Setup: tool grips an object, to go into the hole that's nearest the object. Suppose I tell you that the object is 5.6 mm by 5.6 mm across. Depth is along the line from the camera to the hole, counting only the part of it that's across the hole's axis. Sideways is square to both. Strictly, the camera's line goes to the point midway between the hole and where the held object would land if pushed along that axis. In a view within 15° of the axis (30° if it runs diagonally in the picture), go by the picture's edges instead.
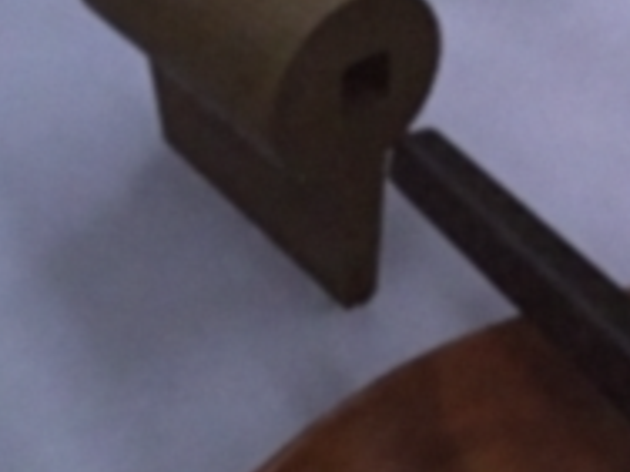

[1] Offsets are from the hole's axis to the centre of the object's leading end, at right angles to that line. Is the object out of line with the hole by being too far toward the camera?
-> No

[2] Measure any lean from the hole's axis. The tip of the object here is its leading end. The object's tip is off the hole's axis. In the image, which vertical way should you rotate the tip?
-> Down

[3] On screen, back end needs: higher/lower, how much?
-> Higher, 6°

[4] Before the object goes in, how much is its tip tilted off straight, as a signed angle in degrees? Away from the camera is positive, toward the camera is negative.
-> +3°

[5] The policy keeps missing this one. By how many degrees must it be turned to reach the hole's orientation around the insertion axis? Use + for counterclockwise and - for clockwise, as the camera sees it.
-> 12°

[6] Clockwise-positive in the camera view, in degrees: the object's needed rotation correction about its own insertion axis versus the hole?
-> -12°

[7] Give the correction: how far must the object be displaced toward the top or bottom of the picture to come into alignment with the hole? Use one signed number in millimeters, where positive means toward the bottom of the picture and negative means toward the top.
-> -3 mm

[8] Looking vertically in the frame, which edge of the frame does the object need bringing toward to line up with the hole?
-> The top edge
